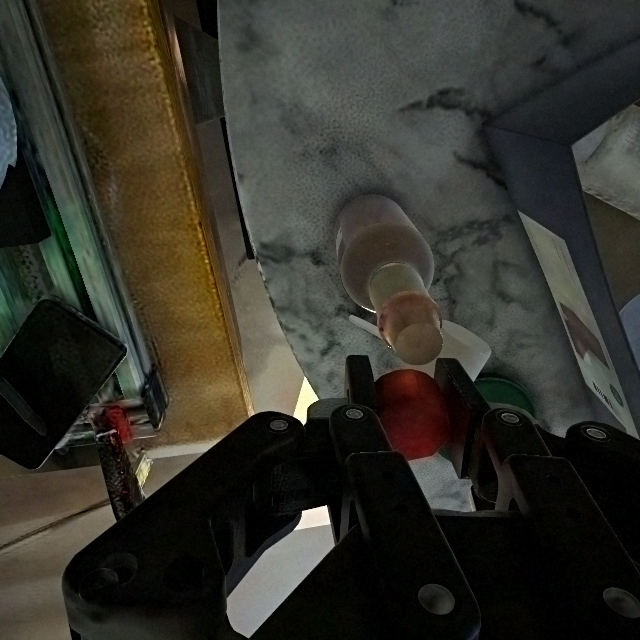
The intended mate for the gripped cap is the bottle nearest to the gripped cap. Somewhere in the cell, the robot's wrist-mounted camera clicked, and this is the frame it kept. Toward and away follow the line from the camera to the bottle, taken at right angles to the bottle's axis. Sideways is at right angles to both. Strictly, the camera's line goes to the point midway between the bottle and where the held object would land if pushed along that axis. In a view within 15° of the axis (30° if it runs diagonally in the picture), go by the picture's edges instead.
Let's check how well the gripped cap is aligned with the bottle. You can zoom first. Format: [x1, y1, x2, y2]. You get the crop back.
[280, 270, 480, 470]
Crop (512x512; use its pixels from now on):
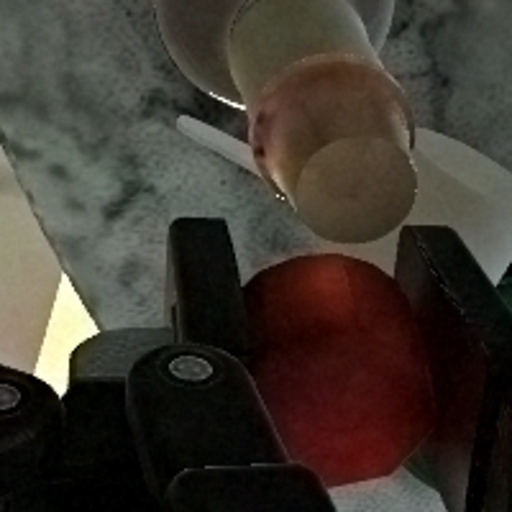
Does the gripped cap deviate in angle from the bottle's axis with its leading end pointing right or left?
right
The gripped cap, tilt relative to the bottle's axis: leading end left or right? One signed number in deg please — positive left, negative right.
-3
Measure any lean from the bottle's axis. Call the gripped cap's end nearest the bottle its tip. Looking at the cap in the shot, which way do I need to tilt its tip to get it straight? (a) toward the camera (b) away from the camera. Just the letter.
b
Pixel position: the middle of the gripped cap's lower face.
(315, 333)
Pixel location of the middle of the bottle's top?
(356, 191)
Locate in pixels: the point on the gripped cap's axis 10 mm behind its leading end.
(327, 388)
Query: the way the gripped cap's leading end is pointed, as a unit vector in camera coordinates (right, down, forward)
[0.00, -0.51, 0.86]
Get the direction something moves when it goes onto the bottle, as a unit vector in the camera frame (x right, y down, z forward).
[-0.01, -0.41, 0.91]
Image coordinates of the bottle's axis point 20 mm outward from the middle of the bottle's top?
(385, 260)
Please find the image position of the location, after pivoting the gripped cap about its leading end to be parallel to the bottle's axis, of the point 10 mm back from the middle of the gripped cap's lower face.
(329, 380)
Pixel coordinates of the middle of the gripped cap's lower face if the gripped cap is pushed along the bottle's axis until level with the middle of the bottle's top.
(280, 210)
